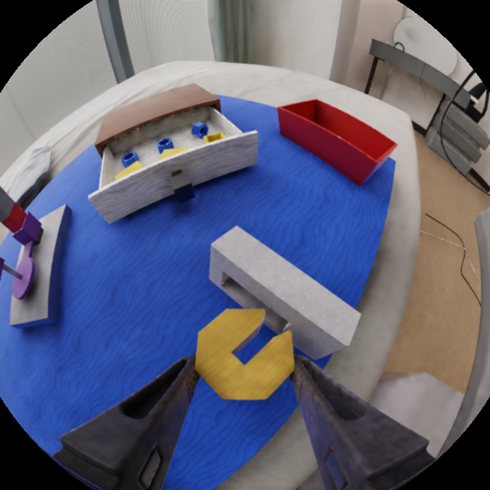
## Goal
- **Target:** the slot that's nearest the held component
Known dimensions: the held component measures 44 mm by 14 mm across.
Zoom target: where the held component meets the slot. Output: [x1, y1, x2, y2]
[140, 240, 350, 450]
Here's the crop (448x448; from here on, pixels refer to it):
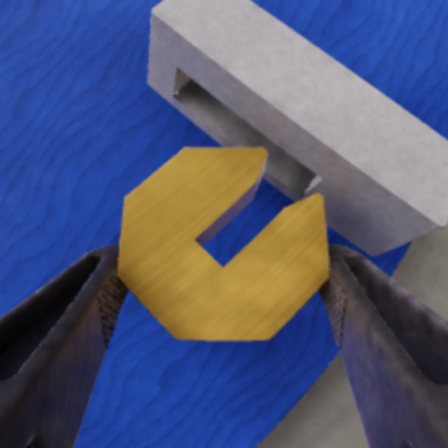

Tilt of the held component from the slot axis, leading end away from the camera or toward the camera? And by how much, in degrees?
Toward, 8 degrees

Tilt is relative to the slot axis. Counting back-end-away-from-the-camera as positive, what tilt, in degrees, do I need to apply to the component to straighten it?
-8 degrees

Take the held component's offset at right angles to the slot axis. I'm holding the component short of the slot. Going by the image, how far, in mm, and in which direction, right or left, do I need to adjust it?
16.7 mm, left

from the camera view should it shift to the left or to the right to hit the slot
to the left

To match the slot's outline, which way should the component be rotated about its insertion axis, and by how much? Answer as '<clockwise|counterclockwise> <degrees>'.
clockwise 8

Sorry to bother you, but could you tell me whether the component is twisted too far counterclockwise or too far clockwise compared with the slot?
Counterclockwise

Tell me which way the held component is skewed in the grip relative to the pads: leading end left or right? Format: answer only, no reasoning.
Right

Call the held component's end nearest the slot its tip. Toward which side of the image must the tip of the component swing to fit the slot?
Left

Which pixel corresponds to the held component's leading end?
(289, 181)

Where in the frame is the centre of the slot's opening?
(240, 135)

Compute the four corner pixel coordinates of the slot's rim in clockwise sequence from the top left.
(176, 66), (322, 178), (301, 197), (172, 96)

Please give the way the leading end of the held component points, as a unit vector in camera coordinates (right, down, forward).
[0.71, -0.54, 0.46]

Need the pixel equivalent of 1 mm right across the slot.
3.9

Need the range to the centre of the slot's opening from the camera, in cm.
10.9 cm

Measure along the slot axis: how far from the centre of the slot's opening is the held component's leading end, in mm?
3.3 mm

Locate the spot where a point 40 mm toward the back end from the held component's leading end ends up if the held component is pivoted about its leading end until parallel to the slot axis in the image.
(179, 311)

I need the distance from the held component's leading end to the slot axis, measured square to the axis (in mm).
17.1 mm
